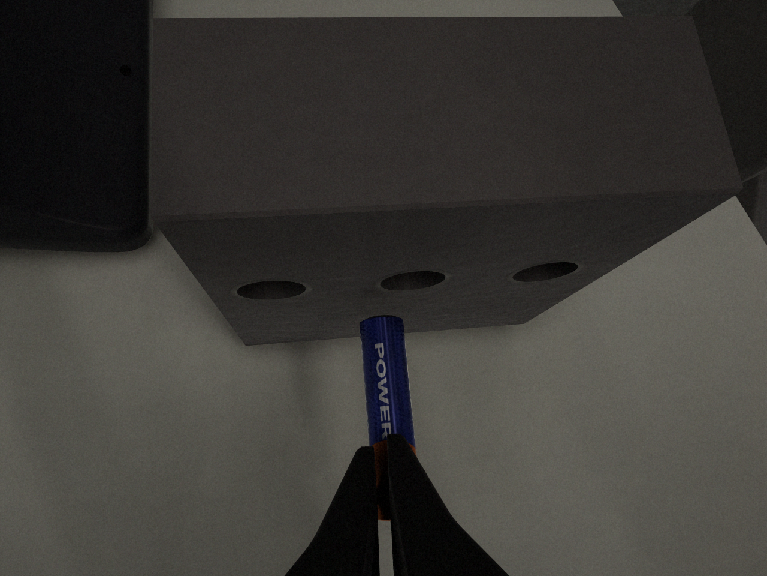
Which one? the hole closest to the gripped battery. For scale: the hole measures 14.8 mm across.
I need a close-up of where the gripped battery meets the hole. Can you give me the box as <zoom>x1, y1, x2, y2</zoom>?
<zoom>260, 220, 500, 460</zoom>
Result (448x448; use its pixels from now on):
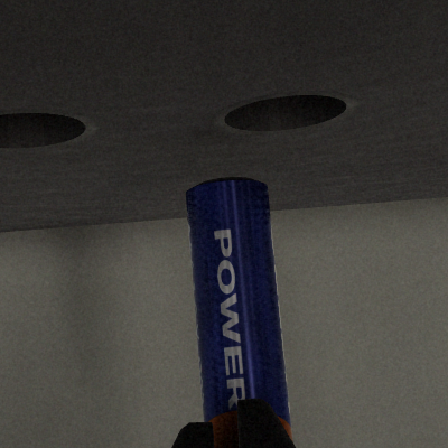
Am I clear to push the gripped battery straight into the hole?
No. Shift the gripped battery 8 mm to the right and 7 mm nearer to the camera. Then slide it straight in.
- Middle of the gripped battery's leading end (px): [226, 183]
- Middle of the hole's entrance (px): [285, 114]
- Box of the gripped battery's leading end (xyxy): [185, 173, 266, 193]
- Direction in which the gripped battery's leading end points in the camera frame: [-0.09, -0.96, 0.27]
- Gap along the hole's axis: 6 mm
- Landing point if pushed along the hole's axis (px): [221, 135]
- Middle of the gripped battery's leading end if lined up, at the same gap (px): [291, 164]
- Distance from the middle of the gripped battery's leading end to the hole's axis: 11 mm
